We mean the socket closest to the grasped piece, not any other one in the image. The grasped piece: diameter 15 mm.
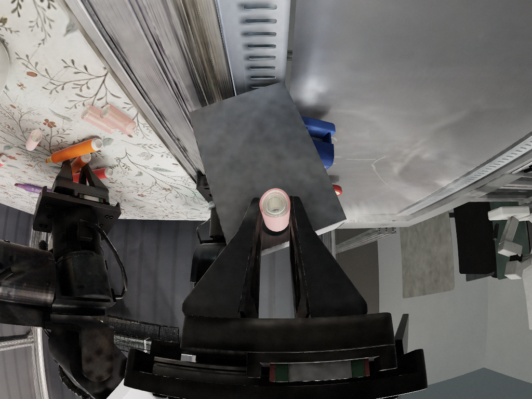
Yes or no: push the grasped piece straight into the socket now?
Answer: Yes. It's lined up and straight, so push it straight in.
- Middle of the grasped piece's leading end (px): (276, 219)
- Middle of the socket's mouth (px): (274, 220)
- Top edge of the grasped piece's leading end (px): (276, 206)
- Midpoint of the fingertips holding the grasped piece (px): (275, 204)
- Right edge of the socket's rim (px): (290, 220)
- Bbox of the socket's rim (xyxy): [259, 205, 290, 235]
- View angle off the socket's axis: 11 degrees
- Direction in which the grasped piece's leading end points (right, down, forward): [0.06, 0.28, 0.96]
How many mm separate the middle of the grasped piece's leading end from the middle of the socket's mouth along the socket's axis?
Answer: Hard to tell when looking along the axis: roughly 0 to 12 mm. A side view would help.
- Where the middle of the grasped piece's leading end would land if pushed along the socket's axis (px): (276, 219)
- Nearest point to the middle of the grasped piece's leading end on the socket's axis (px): (274, 220)
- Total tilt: 2 degrees
